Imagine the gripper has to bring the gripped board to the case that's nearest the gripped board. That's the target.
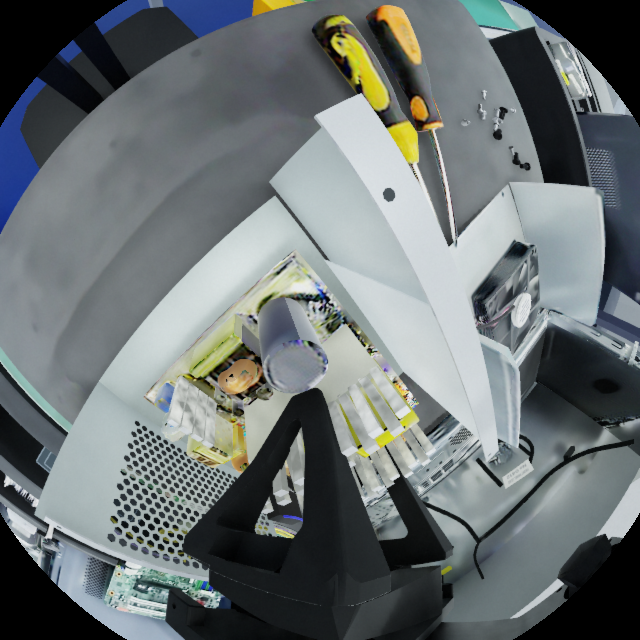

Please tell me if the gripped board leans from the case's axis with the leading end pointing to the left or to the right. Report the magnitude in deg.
right, 5 degrees

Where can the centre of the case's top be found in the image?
(261, 383)

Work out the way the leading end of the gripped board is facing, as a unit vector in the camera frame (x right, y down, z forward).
[-0.26, -0.43, 0.86]

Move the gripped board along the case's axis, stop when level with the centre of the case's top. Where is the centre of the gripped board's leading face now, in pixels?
(294, 397)

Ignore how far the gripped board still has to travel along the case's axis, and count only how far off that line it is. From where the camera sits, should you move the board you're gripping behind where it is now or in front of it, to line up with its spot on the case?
In front

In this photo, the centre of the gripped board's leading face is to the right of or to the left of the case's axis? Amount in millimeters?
right, 15.7 mm

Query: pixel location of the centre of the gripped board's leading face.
(298, 407)

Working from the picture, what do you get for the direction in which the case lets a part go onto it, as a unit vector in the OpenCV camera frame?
[-0.32, -0.35, 0.88]

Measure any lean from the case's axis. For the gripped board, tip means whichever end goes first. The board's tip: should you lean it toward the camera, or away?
away

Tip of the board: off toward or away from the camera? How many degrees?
Toward, 4°

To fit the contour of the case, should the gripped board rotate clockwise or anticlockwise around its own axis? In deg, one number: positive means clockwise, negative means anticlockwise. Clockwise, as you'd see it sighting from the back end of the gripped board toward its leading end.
+2

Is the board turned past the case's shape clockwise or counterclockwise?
counterclockwise

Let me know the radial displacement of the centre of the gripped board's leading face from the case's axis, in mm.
23.3 mm

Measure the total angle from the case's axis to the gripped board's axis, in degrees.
6 degrees
